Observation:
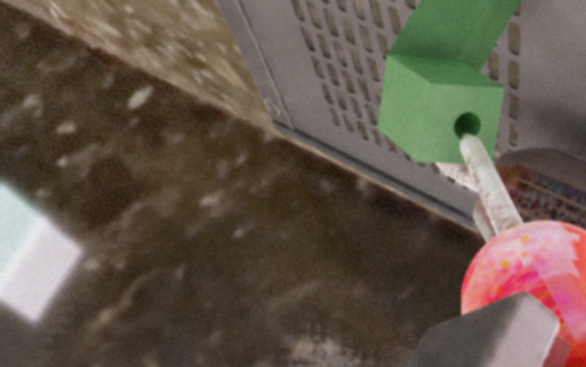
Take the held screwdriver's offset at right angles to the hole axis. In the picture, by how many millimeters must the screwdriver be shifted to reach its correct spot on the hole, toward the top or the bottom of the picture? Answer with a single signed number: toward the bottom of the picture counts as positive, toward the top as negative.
-1.5 mm
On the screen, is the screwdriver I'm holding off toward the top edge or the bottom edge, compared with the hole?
bottom
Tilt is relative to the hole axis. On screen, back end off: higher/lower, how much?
Higher, 2°
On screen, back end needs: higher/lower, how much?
Lower, 2°
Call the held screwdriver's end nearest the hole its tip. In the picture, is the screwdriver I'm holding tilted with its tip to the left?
No
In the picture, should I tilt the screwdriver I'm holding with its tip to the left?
Yes
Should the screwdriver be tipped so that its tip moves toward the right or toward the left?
Its tip should move toward the left.
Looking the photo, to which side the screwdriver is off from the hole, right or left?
Left
